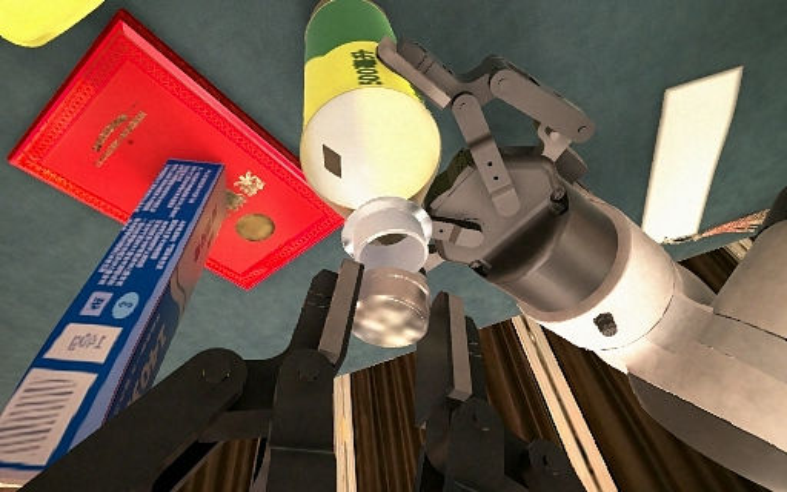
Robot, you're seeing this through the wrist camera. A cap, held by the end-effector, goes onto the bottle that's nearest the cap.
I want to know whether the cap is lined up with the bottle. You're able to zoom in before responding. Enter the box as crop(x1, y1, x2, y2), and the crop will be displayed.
crop(300, 200, 470, 370)
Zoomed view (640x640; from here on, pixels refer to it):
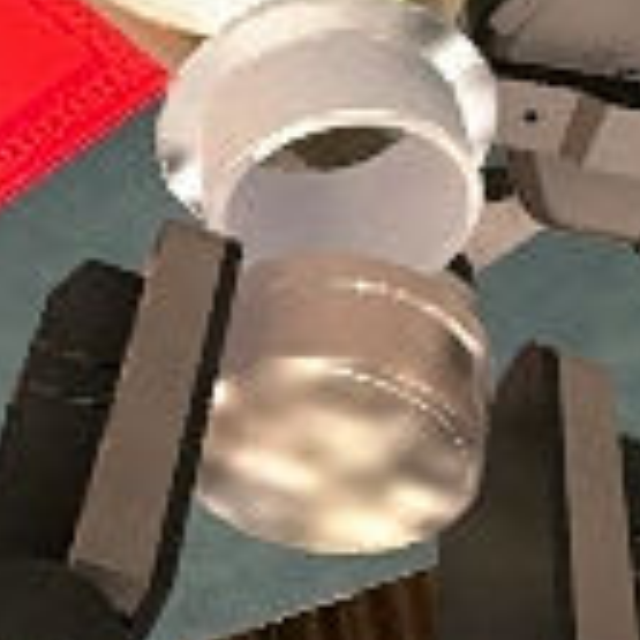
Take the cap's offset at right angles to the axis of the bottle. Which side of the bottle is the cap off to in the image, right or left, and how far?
Left, 3 mm
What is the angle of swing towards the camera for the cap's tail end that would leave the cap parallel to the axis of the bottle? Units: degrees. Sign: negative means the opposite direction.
-4
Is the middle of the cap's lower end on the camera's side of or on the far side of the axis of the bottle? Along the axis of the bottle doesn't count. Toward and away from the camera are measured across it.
Far side
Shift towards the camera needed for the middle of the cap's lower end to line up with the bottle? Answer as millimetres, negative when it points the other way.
13
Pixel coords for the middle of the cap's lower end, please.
[339, 358]
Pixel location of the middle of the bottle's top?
[346, 217]
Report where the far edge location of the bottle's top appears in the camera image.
[361, 308]
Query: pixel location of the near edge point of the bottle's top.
[329, 114]
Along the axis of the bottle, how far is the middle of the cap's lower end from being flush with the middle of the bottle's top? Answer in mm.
5 mm
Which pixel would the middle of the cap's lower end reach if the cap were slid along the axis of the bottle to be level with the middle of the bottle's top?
[331, 314]
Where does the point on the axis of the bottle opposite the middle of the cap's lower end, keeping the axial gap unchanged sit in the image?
[355, 262]
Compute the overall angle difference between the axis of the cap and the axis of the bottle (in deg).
13 degrees
